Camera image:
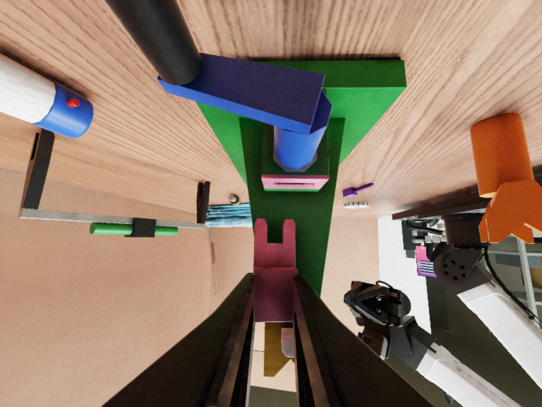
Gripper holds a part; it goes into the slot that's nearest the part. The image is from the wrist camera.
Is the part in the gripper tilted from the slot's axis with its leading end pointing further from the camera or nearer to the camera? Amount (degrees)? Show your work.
Leading end at [274, 219]
30 mm back along its center line: [273, 282]
If it were straight, that would be at [273, 282]
The difference has a component of 0.1 px nearer to the camera
At about 0.47 px/mm, that's 0.1 / 0.47 = 0.2 mm
Its tail end leans asin(0.2 / 30) = 0° that way
Final answer: 0 degrees
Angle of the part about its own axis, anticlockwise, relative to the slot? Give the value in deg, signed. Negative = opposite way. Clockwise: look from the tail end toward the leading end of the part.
-8
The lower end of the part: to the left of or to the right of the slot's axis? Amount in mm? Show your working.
Leading end at [274, 219], slot at [293, 184]
Gap along the axis ≈ 18.4 mm
Pushed straight in, it lands at [275, 183]
Its miss has a component of 17.8 px to the left
Scale that way ≈ 1.93 px/mm
Offset = 17.8 / 1.93 = 9.2 mm
Final answer: left, 9.2 mm
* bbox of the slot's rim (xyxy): [273, 182, 314, 186]
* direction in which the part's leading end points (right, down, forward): [0.02, -0.98, 0.17]
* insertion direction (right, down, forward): [0.02, -0.99, 0.16]
